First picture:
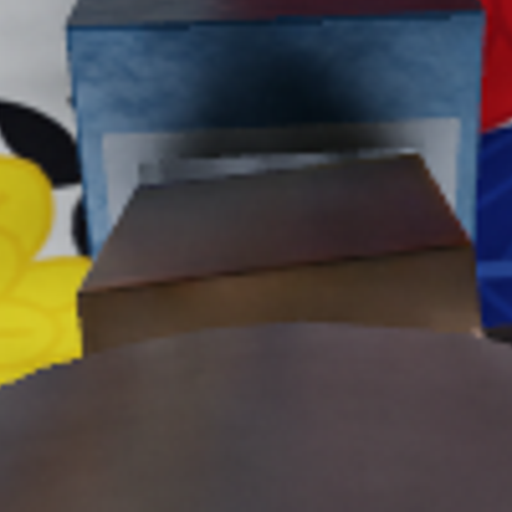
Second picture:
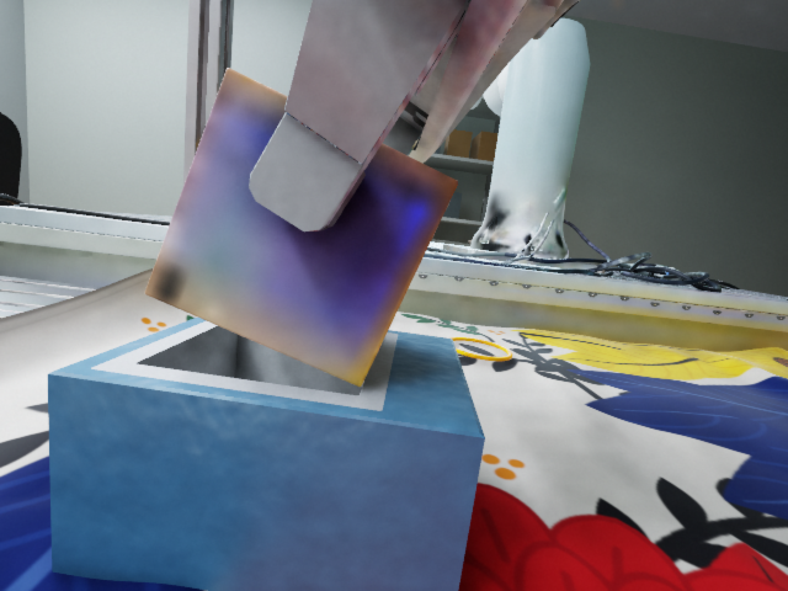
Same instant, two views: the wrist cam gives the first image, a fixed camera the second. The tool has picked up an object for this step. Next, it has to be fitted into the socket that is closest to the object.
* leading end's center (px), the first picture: [294, 308]
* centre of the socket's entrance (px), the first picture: [287, 274]
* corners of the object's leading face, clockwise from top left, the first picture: [135, 185], [419, 151], [448, 428], [168, 466]
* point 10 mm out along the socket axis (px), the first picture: [288, 305]
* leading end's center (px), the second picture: [285, 316]
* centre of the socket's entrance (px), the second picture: [284, 346]
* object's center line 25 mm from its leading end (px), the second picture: [315, 247]
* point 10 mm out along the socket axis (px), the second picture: [286, 317]
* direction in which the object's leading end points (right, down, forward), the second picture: [-0.42, 0.89, 0.15]
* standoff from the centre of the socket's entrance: 10.6 mm
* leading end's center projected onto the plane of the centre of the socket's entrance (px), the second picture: [282, 347]
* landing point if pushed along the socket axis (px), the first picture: [292, 275]
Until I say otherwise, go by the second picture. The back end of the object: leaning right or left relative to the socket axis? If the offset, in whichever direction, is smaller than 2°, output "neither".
right
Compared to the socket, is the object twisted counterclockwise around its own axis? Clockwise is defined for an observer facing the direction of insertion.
yes
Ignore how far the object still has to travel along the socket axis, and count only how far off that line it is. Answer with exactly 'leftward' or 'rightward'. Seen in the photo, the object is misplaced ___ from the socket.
leftward
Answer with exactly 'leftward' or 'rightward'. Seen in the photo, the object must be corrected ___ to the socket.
rightward
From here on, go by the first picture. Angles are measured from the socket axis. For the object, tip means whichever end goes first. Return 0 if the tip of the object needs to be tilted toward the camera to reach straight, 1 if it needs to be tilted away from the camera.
0
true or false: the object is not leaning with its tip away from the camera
false
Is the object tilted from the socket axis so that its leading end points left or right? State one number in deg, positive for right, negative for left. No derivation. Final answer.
0.8
